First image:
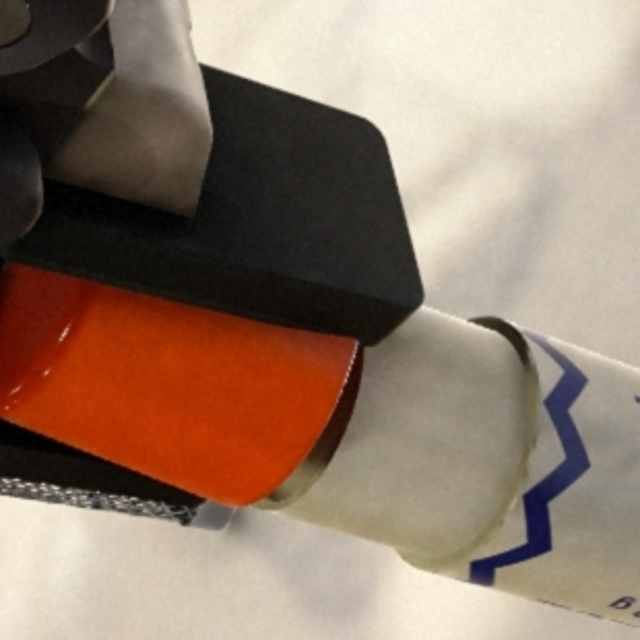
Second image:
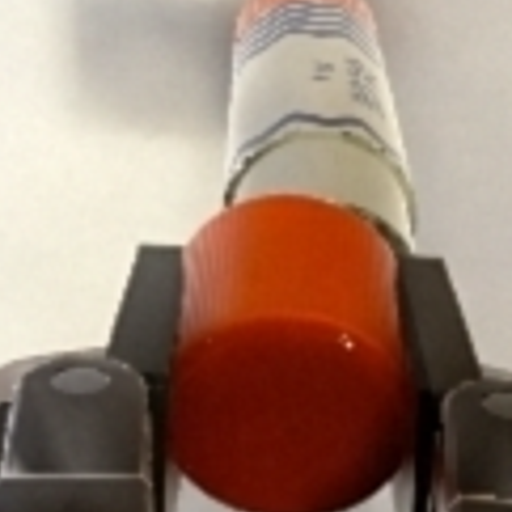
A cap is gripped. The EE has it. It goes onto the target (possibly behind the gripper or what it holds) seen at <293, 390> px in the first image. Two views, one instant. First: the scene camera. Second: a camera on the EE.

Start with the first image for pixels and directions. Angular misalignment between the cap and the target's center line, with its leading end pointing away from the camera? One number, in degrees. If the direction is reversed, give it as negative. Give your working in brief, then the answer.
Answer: If it were straight, the cap would be seen about 62° from end-on
It's seen about 65° from end-on
Its back end leans 65 - 62 = 3° further from the camera, so its leading end points nearer to the camera
Final answer: -3
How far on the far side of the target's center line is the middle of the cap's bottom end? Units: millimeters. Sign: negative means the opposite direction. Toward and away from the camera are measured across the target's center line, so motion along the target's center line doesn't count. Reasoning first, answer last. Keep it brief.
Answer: The first image: leading end at [280, 367], target at [293, 390]
The second image: leading end at [287, 291], target at [324, 287]
Let g be the gap along the axis, d the offset away from the first image's camera, and s the offset downward in the first image
s ≈ -1.6 mm
In the first image it looks 1.8 mm out along the axis: 0.88 g + 0.48 d = 1.8
In the second image it looks -4.4 mm across the axis (right is positive): 0.68 d + 0.73 s = -4.4
Solving: g = 4.6 mm, d = -4.8 mm
Final answer: -4.8
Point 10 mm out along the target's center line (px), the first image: [203, 361]
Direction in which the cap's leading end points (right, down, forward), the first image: [0.83, 0.38, 0.40]
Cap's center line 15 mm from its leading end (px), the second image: [285, 370]
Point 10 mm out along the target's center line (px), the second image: [327, 330]
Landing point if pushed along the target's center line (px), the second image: [286, 272]
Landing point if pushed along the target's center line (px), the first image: [322, 381]
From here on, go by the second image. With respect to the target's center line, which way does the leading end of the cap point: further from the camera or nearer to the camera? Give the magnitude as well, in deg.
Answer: 5 deg nearer
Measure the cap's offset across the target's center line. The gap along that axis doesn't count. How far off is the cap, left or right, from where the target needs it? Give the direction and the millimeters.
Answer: 4.5 mm left
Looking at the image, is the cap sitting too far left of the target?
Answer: Yes
